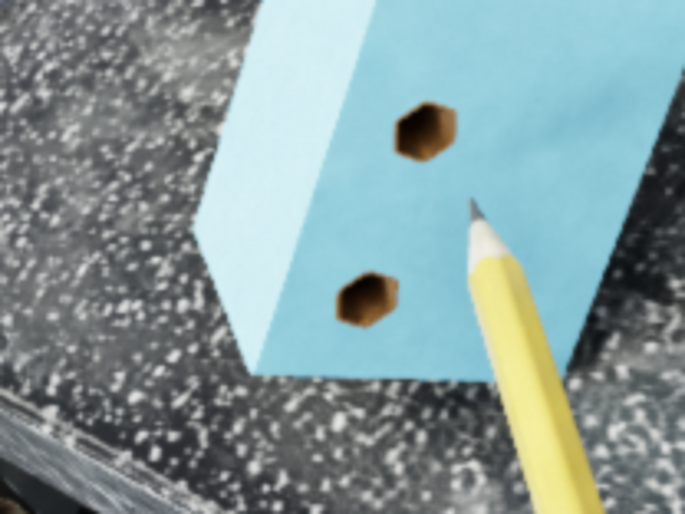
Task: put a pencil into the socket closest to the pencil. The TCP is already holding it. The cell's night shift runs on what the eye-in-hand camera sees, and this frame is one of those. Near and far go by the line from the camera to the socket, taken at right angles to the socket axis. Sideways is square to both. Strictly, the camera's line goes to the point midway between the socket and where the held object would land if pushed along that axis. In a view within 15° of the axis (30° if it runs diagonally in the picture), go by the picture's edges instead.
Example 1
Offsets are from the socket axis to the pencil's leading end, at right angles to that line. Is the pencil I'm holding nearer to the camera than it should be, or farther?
It's farther than it should be.
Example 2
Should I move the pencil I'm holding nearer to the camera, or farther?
I should move it nearer.
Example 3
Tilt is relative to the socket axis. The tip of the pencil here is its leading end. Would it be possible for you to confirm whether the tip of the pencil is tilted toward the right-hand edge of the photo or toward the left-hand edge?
It is tilted toward the right-hand edge.
